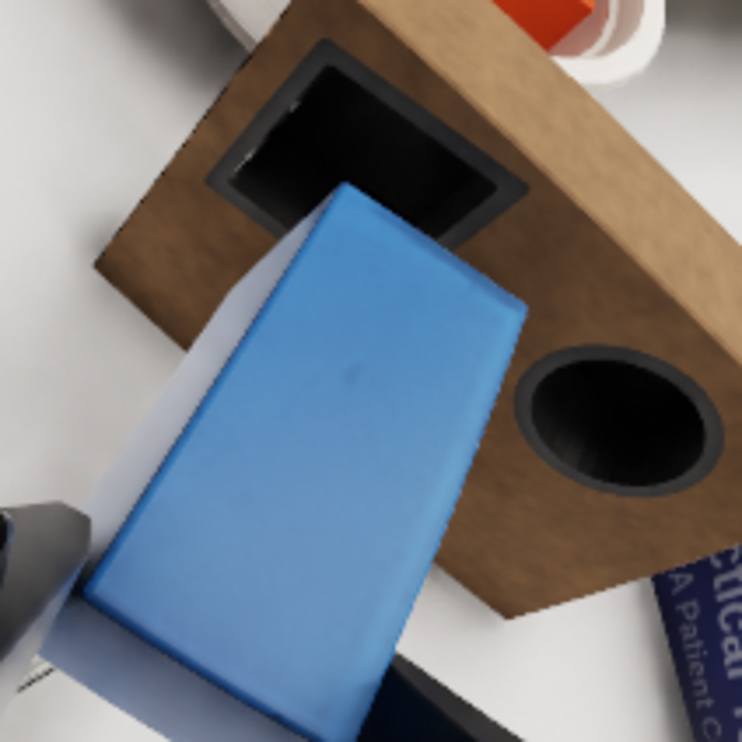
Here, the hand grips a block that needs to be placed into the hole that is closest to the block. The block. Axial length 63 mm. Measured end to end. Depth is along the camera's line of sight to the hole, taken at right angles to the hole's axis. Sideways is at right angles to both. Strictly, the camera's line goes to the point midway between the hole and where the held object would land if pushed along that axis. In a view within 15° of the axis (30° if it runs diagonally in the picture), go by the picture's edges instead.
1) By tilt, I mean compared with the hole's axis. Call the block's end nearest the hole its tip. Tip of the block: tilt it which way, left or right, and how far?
4° to the right

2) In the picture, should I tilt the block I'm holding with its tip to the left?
No

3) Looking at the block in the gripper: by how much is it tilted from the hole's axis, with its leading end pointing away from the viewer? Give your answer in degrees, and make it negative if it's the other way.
-1
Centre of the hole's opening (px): (351, 184)
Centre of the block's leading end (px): (371, 294)
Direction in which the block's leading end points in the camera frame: [0.40, -0.57, 0.72]
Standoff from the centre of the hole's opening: 20.1 mm
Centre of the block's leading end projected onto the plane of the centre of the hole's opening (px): (426, 212)
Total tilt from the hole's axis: 4 degrees
